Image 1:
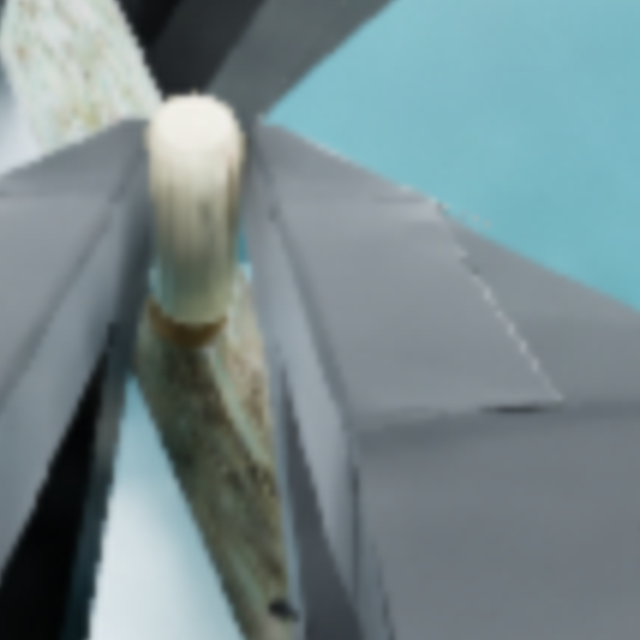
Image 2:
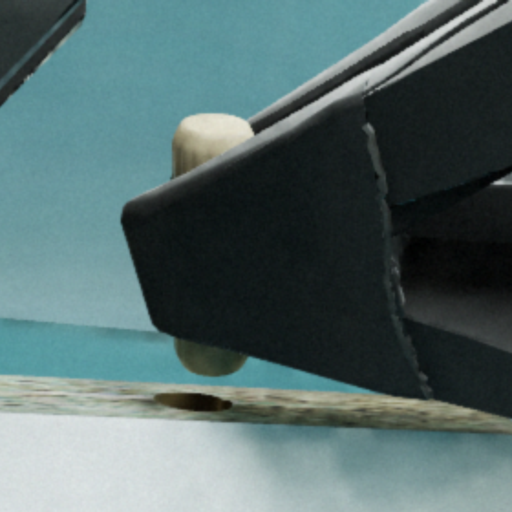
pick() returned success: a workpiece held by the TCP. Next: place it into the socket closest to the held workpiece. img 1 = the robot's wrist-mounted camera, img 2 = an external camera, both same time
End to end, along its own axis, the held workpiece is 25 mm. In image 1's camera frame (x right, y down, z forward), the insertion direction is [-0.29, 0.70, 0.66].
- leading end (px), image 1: (195, 299)
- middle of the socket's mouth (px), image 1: (187, 311)
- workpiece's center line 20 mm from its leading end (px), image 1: (194, 156)
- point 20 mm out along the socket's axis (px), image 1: (247, 173)
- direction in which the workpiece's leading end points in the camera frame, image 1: [-0.02, 0.70, 0.71]
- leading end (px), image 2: (212, 364)
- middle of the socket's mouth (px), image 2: (193, 401)
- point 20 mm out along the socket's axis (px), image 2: (203, 204)
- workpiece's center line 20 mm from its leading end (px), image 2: (214, 172)
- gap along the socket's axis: 4.3 mm
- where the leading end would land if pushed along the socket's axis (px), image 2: (210, 404)
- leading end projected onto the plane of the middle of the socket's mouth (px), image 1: (183, 327)
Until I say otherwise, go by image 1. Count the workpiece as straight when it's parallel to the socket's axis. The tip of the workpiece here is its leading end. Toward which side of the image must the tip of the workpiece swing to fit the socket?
Left
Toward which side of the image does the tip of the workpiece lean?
Right
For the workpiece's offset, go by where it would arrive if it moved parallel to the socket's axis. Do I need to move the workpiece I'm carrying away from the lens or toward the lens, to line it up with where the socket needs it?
I need to move it away from the lens.
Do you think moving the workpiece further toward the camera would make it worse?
Yes
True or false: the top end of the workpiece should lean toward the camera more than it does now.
False
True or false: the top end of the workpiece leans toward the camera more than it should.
True
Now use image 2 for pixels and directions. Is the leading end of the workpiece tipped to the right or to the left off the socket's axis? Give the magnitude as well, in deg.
right, 3 degrees
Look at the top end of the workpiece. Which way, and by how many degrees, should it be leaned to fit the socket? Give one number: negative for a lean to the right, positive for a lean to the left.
-3°
